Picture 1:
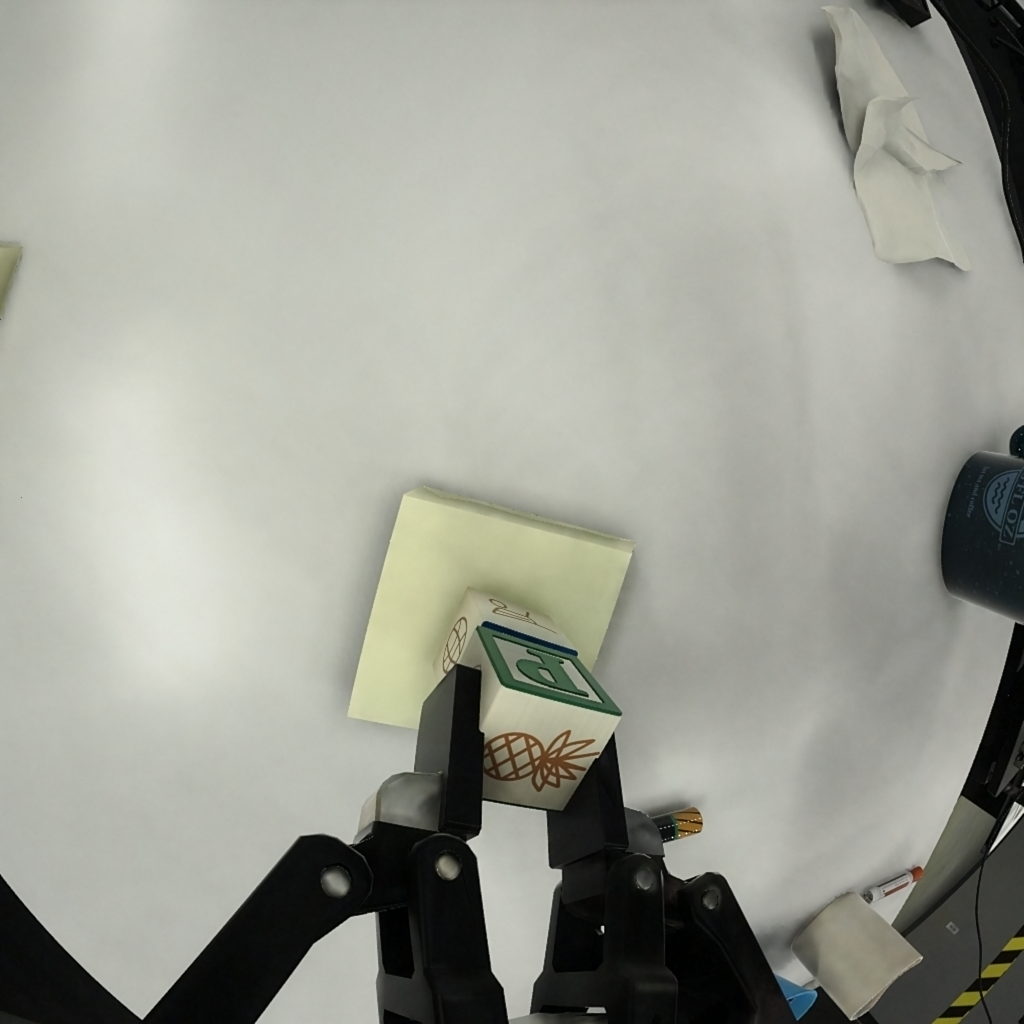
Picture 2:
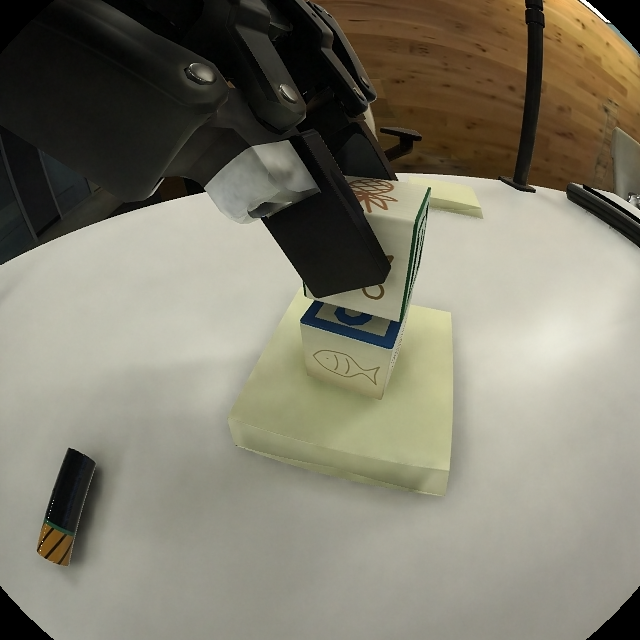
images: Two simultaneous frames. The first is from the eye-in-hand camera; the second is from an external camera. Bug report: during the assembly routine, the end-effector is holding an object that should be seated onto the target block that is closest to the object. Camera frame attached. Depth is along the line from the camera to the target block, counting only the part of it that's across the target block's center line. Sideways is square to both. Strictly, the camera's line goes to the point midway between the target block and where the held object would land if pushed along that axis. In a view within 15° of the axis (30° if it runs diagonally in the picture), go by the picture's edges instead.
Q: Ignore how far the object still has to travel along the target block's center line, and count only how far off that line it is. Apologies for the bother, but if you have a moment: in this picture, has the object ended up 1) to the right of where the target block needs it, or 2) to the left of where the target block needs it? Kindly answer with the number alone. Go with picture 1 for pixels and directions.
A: 2
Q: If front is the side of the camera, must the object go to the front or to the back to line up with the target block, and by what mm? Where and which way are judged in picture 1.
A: To the back, 3.1 mm.
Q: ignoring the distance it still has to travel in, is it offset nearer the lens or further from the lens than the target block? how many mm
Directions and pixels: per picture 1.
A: nearer the lens, 3.1 mm
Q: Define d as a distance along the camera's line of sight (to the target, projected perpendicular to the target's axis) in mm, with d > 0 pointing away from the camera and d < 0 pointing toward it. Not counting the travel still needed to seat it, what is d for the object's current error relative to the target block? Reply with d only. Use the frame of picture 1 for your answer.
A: -3.1
